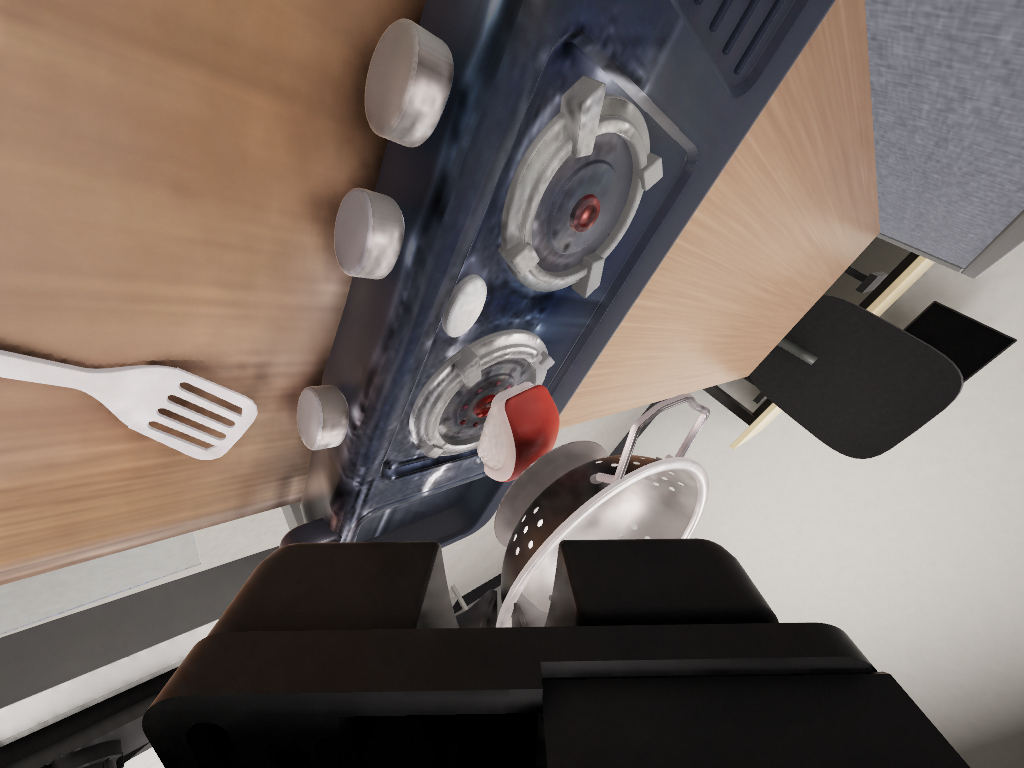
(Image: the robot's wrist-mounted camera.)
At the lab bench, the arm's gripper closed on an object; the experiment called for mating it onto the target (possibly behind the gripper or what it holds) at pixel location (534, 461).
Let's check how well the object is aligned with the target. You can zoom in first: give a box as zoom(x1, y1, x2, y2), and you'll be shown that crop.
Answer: zoom(470, 380, 640, 550)
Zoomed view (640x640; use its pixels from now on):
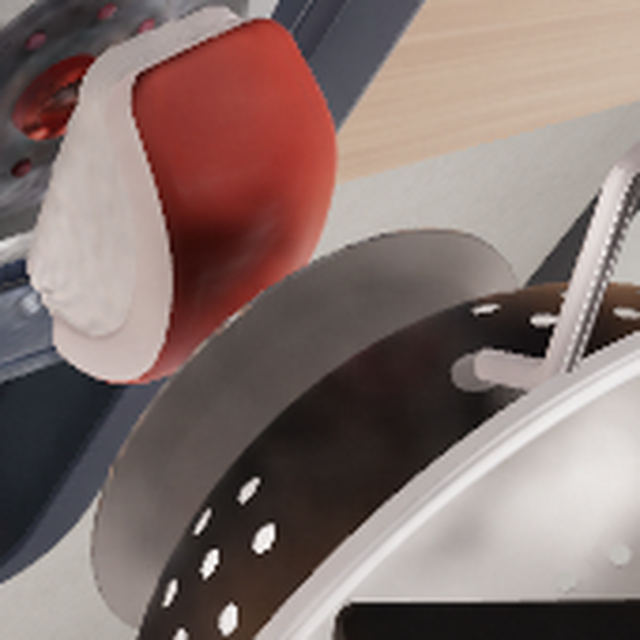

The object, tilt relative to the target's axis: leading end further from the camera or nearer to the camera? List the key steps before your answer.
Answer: If it were straight, the object would be seen about 76° from end-on
It's seen about 60° from end-on
Its rear end leans 76 - 60 = 16° nearer to the camera, so its leading end points further from the camera
Answer: Further

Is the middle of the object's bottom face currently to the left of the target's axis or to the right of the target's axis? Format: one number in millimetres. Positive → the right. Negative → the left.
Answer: -3.1

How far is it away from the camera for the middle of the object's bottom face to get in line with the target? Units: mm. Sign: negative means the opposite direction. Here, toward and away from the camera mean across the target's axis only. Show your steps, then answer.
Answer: Leading end at (317, 438), target at (241, 308)
Gap along the axis ≈ 20.1 mm
Pushed straight on, it lands at (211, 310)
Its miss has a component of 17.7 px nearer to the camera
Scale that way ≈ 2.73 px/mm
Offset = 17.7 / 2.73 = 6.5 mm
Answer: 6.5
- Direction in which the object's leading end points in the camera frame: [-0.50, -0.48, 0.72]
